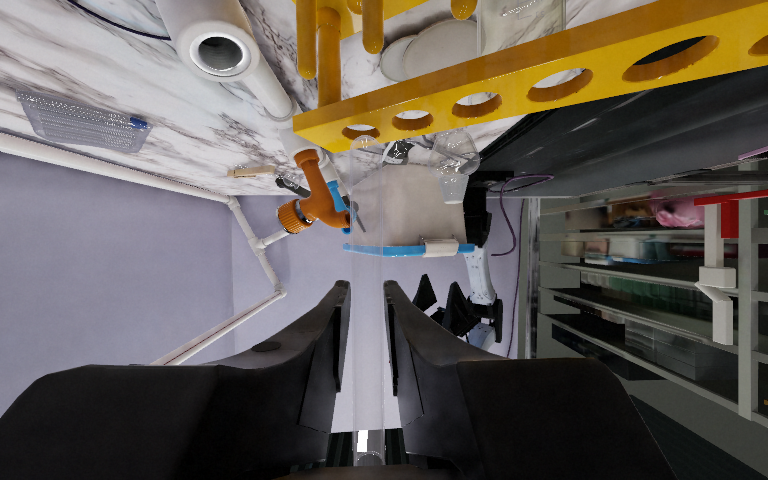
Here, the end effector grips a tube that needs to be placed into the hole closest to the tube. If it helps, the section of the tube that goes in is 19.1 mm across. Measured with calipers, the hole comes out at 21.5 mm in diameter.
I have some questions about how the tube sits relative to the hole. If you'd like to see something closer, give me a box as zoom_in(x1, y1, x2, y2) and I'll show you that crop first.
zoom_in(310, 100, 440, 230)
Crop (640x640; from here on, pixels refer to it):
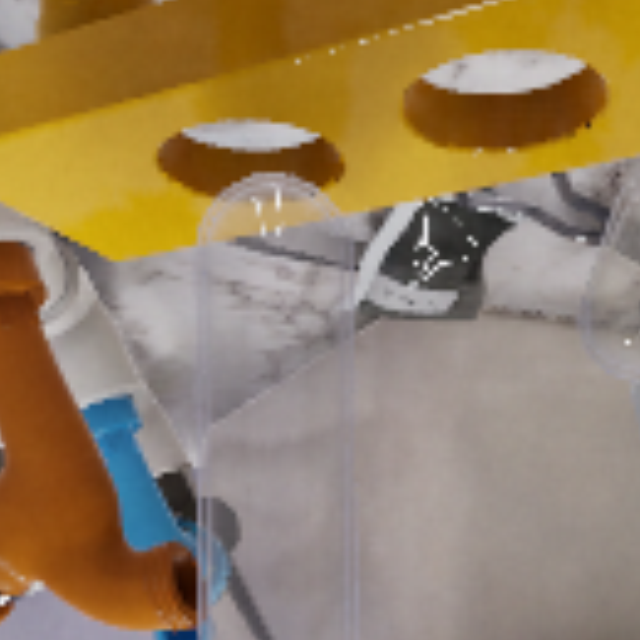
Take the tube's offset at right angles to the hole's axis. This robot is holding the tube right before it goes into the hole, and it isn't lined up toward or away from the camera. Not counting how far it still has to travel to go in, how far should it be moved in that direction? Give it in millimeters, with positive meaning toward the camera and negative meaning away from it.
+3.3 mm
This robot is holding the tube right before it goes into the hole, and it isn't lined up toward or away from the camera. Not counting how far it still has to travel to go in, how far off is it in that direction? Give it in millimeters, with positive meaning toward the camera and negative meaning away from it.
-3.3 mm
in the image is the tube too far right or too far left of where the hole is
too far right
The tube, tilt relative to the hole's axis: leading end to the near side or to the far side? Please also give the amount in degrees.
far side, 0.5°
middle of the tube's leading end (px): (273, 180)
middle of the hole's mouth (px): (250, 165)
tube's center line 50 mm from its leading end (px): (278, 586)
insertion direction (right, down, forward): [-0.01, -1.00, -0.01]
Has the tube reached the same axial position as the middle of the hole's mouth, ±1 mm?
yes
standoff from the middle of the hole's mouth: 0.4 mm
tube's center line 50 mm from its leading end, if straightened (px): (278, 586)
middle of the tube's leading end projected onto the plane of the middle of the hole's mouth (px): (273, 177)
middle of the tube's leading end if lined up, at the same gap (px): (250, 168)
